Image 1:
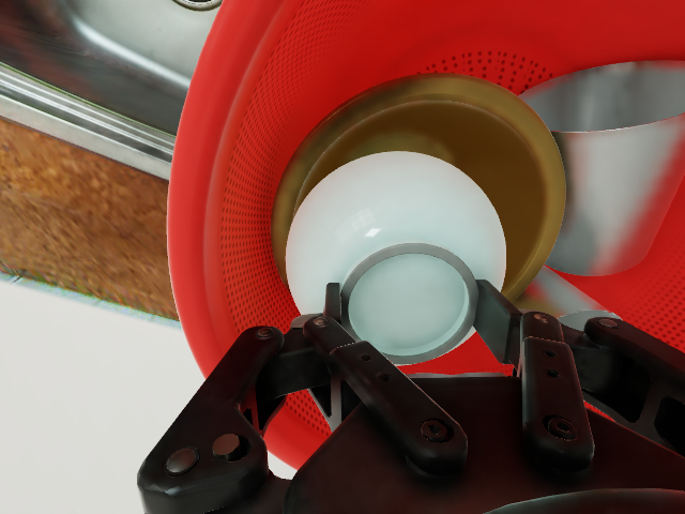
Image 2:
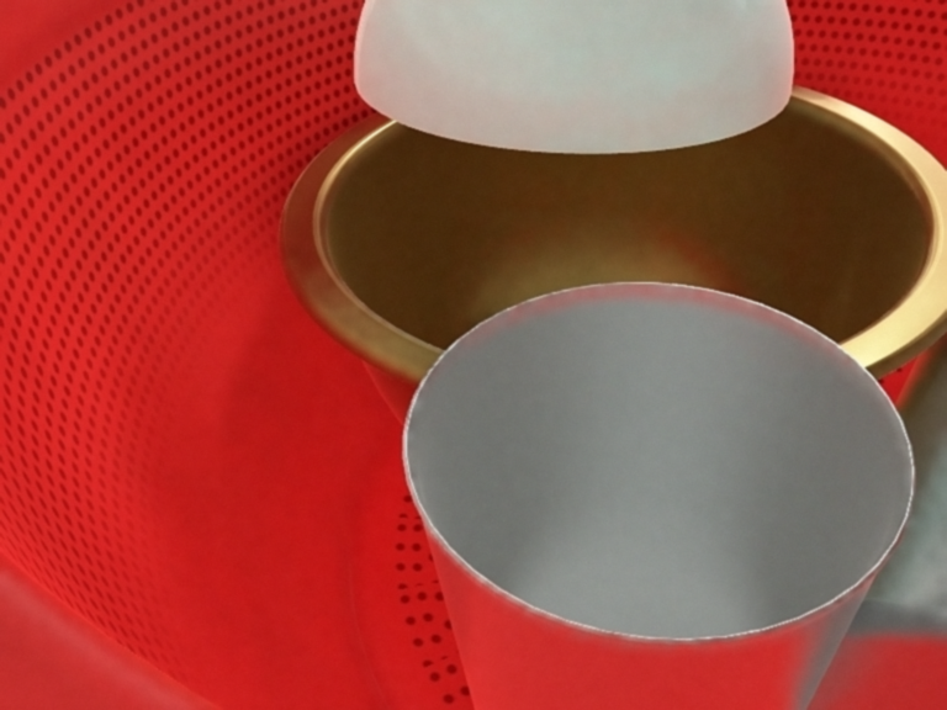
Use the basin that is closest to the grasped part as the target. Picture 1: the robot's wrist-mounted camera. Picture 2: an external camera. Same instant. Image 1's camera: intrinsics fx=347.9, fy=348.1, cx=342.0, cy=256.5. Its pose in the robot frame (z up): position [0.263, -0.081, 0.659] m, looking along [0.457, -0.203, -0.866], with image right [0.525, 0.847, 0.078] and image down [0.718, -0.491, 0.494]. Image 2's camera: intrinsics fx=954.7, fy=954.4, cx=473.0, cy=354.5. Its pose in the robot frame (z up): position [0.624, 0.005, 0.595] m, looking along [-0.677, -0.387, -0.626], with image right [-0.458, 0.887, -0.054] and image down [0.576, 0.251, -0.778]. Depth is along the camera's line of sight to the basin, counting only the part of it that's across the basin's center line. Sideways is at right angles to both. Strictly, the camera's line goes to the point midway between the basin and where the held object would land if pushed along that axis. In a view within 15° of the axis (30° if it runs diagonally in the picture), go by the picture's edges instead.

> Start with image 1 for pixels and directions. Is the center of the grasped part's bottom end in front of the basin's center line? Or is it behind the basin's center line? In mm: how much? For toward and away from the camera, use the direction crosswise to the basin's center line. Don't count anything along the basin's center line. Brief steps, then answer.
Image 1: leading end at (391, 259), basin at (419, 239)
Image 2: leading end at (568, 78), basin at (614, 189)
Let g be the gap along the axis, d the offset away from image 1's camera, and s the offset to the right in image 1
s ≈ -21.3 mm
In image 1 it looks 1.7 mm out along the axis: 0.52 g + 0.85 d + 0.07 s = 1.7
In image 2 it looks 31.8 mm out along the axis: 0.87 g - 0.45 d - 0.19 s = 31.8
Solving: g = 25.7 mm, d = -12.0 mm
Answer: 12.0 mm in front
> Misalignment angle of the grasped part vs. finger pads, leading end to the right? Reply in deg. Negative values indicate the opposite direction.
0
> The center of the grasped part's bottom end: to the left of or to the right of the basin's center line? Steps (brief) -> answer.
Leading end at (391, 259), basin at (419, 239)
Gap along the axis ≈ 25.5 mm
Pushed straight in, it lands at (383, 240)
Its miss has a component of 32.4 px to the left
Scale that way ≈ 1.52 px/mm
Offset = 32.4 / 1.52 = 21.3 mm
Answer: Left
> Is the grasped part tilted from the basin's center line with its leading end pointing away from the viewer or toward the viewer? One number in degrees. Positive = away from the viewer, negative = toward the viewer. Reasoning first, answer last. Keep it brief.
If it were straight, the grasped part would be seen about 33° from end-on
It's seen about 26° from end-on
Its tail end leans 33 - 26 = 7° toward the viewer, so its leading end points away from the viewer
Answer: 7
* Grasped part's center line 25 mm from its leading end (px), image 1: (398, 278)
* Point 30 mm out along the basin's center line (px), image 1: (433, 262)
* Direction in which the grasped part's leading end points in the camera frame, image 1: [-0.01, -0.40, 0.92]
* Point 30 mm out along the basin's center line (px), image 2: (619, 91)
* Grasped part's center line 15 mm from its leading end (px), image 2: (571, 26)
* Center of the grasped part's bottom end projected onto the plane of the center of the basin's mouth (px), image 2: (568, 157)
